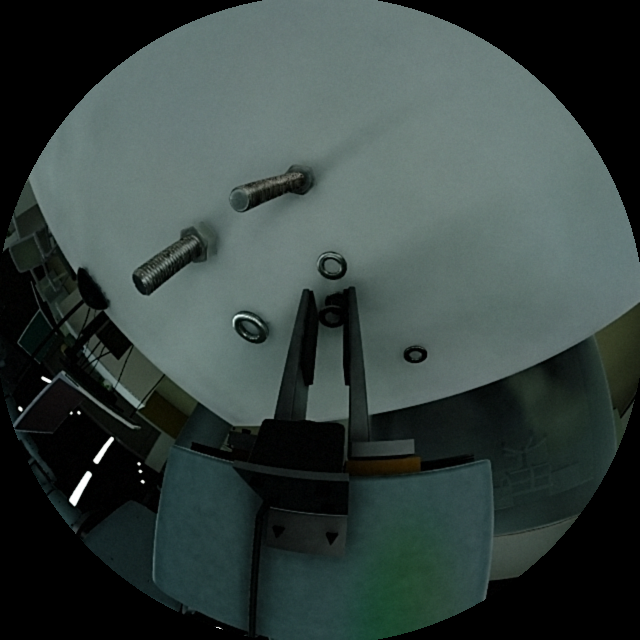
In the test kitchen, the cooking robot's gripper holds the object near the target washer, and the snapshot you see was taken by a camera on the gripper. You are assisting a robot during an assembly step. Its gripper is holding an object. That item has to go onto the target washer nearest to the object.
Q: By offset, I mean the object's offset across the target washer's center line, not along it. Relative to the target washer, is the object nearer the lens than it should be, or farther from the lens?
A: Farther
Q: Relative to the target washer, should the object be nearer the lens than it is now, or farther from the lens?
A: Nearer
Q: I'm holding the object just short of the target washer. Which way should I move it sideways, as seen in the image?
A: Right.
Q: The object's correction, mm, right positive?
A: 1 mm
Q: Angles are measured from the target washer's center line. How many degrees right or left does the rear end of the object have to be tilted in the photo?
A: 10.7° left.
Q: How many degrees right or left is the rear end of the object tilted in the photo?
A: 10.7° right.
